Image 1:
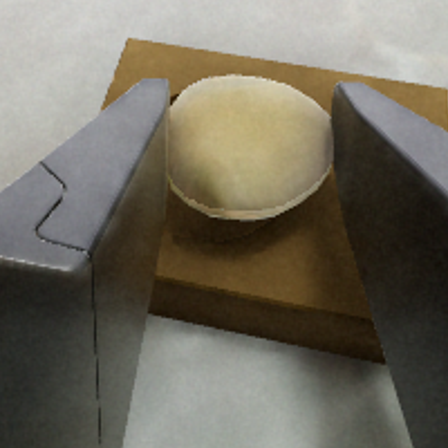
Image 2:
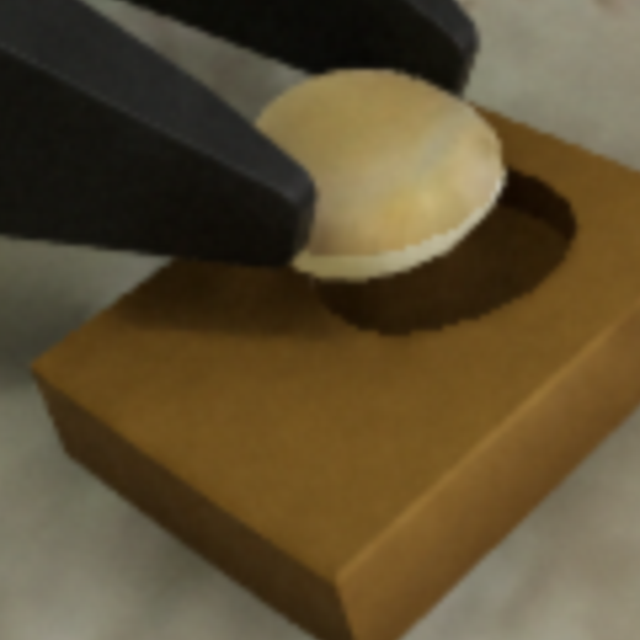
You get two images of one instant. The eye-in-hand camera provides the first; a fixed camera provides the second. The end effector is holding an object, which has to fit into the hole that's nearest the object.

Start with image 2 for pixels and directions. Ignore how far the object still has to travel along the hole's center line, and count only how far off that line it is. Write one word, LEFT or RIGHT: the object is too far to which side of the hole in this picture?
LEFT
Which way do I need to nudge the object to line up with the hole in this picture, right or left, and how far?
Right, 6.1 mm
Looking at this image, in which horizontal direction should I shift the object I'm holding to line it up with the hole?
To the right.
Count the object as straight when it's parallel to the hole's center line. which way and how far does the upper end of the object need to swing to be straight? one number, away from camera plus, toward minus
+5°
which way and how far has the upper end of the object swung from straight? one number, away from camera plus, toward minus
-5°
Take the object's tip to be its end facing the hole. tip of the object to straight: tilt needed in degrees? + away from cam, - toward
-5°
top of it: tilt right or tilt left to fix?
left
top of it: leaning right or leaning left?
right
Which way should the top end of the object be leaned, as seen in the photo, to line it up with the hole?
Left
